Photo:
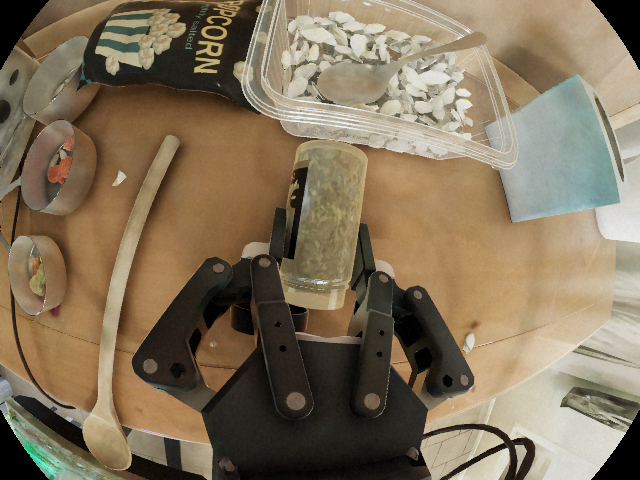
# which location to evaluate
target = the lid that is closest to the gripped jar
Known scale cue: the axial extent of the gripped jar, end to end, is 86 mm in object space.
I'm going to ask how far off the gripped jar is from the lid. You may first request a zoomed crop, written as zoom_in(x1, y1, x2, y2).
zoom_in(190, 130, 430, 370)
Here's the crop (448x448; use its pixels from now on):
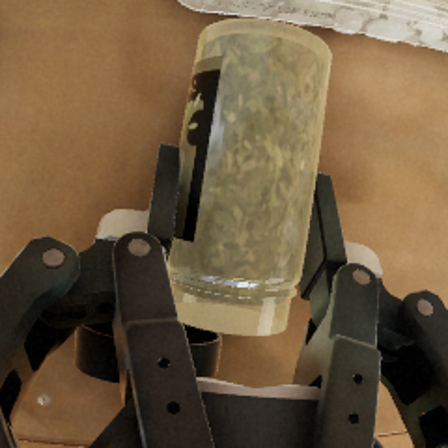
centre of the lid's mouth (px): (149, 327)
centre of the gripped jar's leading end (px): (224, 317)
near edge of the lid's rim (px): (141, 342)
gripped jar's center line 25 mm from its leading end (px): (236, 236)
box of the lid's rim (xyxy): [80, 313, 217, 344]
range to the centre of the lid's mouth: 14.4 cm
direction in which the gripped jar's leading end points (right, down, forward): [-0.15, 0.99, -0.02]
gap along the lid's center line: 0.59 cm
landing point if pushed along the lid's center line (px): (222, 336)
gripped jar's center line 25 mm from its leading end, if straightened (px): (234, 236)

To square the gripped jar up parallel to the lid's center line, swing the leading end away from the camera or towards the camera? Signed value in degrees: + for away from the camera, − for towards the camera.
-4

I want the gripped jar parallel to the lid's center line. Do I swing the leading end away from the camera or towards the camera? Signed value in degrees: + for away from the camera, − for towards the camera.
-4

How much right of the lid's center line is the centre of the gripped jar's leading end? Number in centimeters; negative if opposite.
2.25

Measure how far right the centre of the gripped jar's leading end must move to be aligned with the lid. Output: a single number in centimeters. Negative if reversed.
-2.25

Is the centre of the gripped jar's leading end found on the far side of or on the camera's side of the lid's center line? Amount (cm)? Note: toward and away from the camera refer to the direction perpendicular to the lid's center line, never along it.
Can't tell exactly from this view: probably between 0.60 cm to the camera's side and 0.60 cm to the far side. A closer look or another angle would help.
